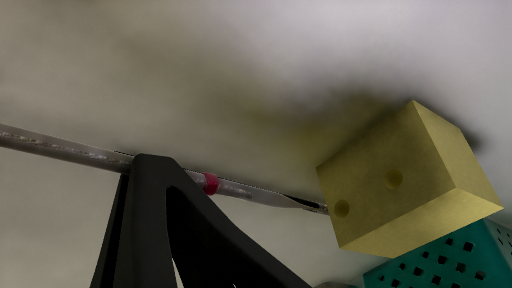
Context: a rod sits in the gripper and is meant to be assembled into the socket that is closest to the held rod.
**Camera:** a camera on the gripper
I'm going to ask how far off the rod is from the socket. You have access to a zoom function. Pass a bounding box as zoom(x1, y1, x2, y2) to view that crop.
zoom(260, 160, 360, 260)
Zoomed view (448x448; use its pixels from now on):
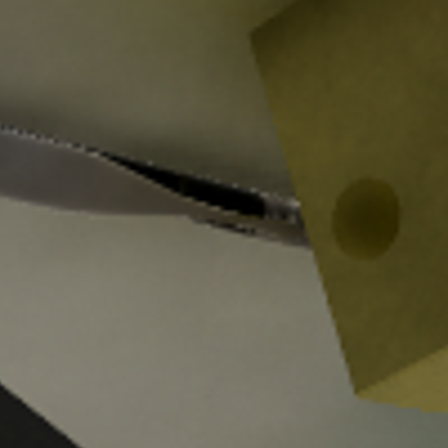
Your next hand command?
Move the rod 0.0034 m up in the image and 0.0049 m closer to the camera. Then guide it straight in.
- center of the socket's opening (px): (365, 218)
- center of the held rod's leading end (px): (301, 234)
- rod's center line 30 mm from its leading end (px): (105, 188)
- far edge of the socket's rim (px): (333, 210)
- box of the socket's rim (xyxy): [332, 176, 400, 261]
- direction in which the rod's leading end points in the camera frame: [0.74, 0.25, 0.62]
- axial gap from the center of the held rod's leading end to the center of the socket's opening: 0.0037 m
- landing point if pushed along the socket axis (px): (323, 240)
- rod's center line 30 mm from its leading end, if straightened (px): (101, 184)
